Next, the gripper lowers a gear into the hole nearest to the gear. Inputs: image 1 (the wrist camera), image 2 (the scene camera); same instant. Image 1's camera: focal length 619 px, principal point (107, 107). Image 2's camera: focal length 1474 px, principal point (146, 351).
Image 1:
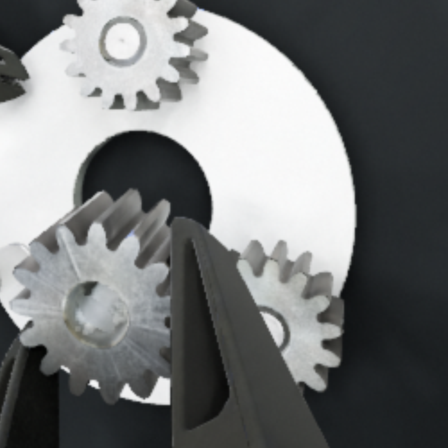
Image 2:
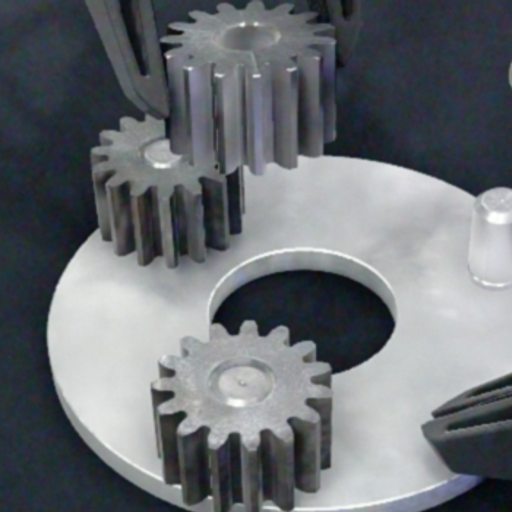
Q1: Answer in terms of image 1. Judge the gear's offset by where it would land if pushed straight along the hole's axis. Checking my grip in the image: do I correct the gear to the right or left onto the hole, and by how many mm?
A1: Left, 14.6 mm
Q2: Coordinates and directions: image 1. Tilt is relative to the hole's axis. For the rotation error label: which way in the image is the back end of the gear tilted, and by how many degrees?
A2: Right, 2°
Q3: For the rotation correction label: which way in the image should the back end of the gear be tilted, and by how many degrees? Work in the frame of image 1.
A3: Left, 2°
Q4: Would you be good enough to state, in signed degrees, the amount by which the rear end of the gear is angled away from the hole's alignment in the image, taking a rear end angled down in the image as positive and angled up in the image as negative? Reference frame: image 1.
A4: +8°
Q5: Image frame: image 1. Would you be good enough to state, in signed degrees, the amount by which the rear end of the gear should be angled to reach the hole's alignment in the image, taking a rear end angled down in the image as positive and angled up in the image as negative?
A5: -8°
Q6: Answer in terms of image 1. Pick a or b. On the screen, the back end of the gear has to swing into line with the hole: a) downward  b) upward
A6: b
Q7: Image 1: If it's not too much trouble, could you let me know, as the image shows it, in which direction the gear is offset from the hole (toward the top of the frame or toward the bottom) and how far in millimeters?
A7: Toward the bottom of the frame, 7.6 mm
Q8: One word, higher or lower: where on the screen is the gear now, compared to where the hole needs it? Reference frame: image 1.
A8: lower
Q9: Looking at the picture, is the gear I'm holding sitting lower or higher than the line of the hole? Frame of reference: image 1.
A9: lower
